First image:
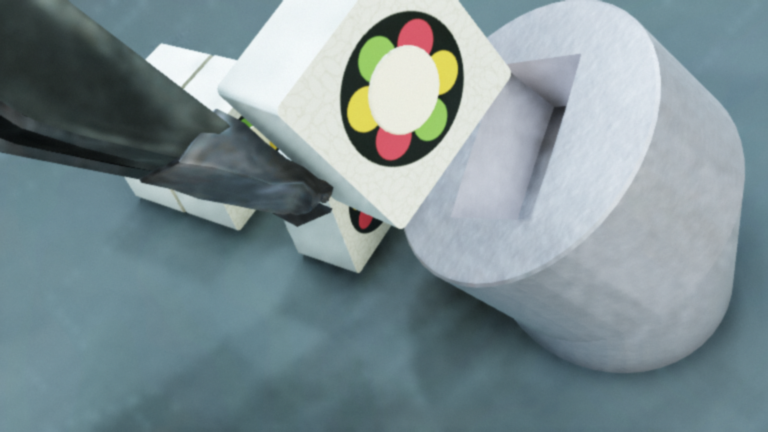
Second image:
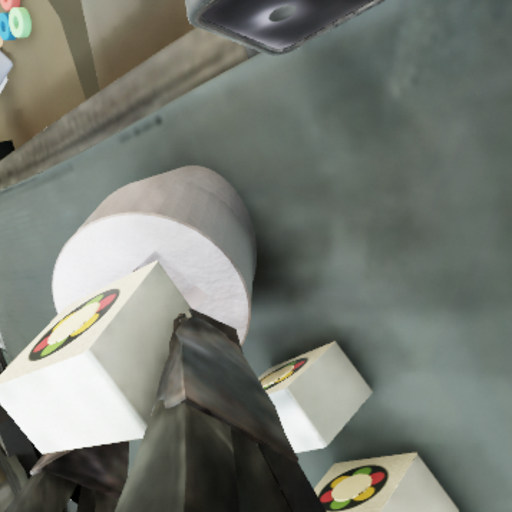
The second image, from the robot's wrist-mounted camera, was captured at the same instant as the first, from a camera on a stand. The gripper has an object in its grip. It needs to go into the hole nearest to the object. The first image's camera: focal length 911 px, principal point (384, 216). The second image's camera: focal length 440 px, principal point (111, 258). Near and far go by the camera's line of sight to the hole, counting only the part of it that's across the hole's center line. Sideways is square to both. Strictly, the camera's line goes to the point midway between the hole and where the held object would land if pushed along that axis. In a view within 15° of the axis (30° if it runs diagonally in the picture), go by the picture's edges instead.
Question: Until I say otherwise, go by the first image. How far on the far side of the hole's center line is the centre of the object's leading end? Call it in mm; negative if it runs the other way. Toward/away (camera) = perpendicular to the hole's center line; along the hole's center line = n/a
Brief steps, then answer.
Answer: The first image: leading end at (423, 139), hole at (514, 137)
The second image: leading end at (130, 314), hole at (144, 307)
Let g be the gap along the axis, d the offset away from the first image's camera, and s the offset downward in the first image
s ≈ 11.8 mm
In the first image it looks 14.2 mm out along the axis: 0.76 g + 0.65 d - 0.02 s = 14.2
In the second image it looks -2.9 mm across the axis (right is positive): 0.68 d + 0.74 s = -2.9
Solving: g = 33.6 mm, d = -17.1 mm
=> -17.1
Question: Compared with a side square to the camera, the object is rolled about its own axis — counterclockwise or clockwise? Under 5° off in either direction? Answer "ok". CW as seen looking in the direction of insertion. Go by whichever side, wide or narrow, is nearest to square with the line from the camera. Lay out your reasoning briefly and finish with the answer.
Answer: Across its leading end, its midline runs from (368, 216) to (476, 65)
Square to the camera, that would run from (353, 204) to (494, 74)
So it's rolled about 19° counterclockwise
=> Counterclockwise
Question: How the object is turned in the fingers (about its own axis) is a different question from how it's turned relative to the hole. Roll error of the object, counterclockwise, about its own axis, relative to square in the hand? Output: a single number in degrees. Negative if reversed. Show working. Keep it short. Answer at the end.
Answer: Across its leading end, its midline runs from (368, 216) to (476, 65)
Square in the fingers, that would run from (380, 220) to (463, 64)
So it's rolled about 11° clockwise
=> -11
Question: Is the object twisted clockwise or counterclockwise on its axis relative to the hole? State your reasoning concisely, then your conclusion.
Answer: Across its leading end, its midline runs from (368, 216) to (476, 65)
Matched to the hole, that would run from (383, 220) to (461, 64)
So it's rolled about 13° clockwise
=> Clockwise
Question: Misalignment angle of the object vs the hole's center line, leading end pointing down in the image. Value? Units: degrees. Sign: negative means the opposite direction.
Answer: 11
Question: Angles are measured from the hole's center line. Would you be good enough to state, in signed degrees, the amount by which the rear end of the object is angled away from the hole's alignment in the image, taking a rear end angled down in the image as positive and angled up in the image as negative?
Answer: -11°
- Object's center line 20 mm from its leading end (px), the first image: (365, 76)
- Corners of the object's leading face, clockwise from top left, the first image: (442, 58), (513, 73), (401, 232), (338, 203)
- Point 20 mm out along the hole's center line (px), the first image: (459, 96)
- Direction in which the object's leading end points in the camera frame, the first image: [0.57, 0.53, 0.63]
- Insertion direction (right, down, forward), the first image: [0.70, 0.40, 0.59]
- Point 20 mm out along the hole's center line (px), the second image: (131, 340)
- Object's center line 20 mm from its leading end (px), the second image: (96, 359)
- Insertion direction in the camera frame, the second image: [0.29, -0.46, 0.84]
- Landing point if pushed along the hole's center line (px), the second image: (155, 260)
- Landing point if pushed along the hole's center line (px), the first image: (524, 208)
